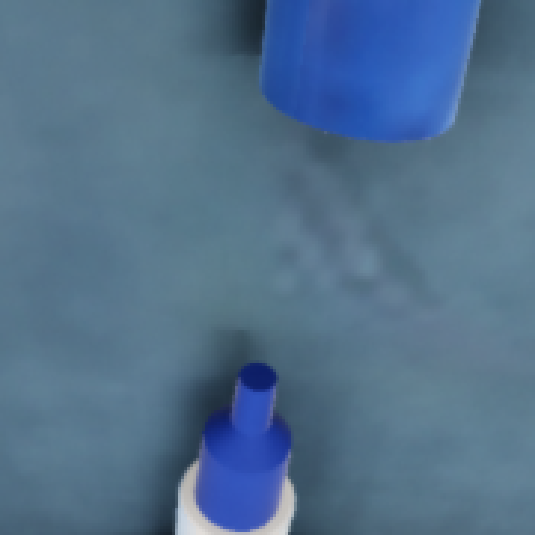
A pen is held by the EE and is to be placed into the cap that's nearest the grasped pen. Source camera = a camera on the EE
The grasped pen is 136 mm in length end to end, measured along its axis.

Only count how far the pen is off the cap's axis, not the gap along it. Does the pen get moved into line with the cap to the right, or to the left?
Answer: right
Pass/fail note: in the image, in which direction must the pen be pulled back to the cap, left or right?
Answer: Right
